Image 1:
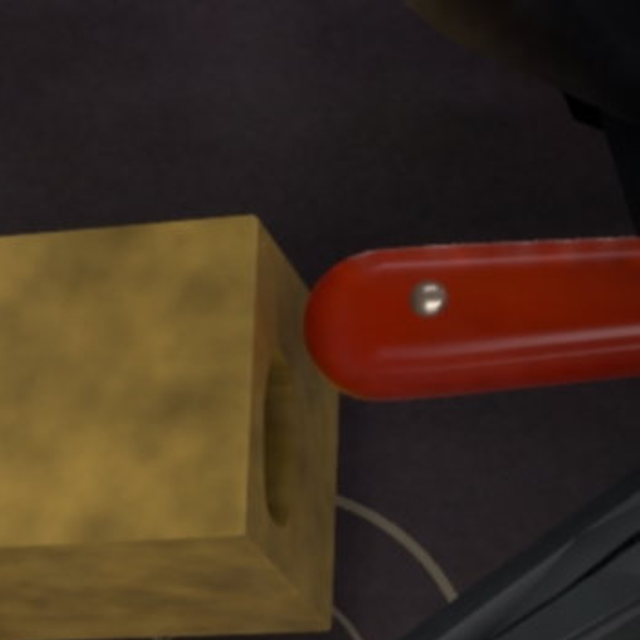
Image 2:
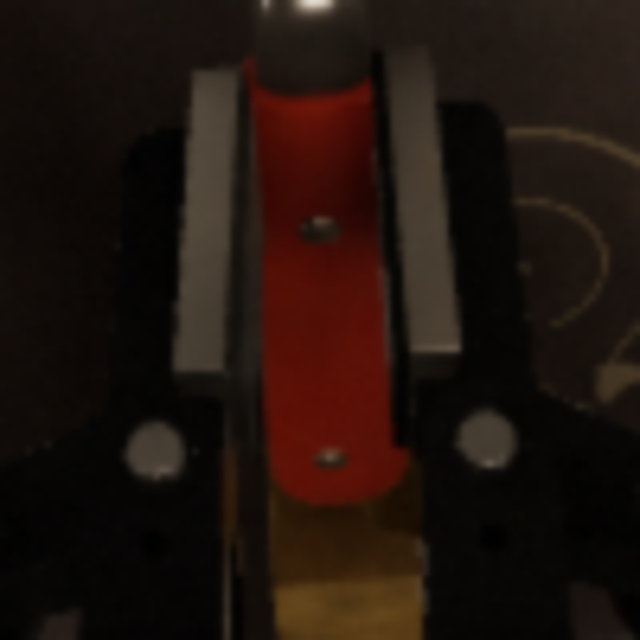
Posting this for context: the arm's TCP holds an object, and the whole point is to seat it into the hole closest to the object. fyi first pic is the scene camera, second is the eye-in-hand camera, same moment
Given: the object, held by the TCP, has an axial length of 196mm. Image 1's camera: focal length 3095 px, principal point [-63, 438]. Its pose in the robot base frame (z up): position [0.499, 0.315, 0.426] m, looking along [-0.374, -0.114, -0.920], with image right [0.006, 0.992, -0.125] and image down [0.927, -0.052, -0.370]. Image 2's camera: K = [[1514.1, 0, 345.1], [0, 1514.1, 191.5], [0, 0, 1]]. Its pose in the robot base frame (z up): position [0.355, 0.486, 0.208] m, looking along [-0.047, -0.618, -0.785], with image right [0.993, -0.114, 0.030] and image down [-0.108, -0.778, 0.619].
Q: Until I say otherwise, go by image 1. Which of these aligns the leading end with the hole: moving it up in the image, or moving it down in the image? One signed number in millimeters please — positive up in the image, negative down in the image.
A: -13.2
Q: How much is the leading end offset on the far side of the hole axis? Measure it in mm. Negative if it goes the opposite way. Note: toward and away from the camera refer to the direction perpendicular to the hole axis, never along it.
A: 5.7
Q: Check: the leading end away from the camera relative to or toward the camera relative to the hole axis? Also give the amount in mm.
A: Away, 5.7 mm
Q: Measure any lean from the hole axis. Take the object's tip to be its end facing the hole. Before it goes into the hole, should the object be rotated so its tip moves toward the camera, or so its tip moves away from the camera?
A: It should be rotated so its tip moves away from the camera.
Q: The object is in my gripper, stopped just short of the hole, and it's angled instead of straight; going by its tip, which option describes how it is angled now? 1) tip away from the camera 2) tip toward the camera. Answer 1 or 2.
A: 2
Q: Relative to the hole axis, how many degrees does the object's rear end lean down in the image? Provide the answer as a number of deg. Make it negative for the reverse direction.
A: 0
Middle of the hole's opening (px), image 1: [278, 436]
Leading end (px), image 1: [304, 330]
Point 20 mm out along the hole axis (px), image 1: [435, 427]
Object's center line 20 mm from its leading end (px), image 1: [461, 318]
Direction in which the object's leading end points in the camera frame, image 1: [-0.94, 0.06, 0.34]
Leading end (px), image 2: [340, 487]
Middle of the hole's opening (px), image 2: [439, 492]
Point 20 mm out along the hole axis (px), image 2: [444, 426]
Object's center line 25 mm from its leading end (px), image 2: [334, 396]
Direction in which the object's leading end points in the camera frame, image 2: [0.03, 0.63, 0.77]
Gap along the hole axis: 2.7 mm
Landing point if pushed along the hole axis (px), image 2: [341, 496]
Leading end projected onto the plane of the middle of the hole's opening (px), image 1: [283, 332]
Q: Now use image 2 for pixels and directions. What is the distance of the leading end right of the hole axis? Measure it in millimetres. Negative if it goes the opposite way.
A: -14.3
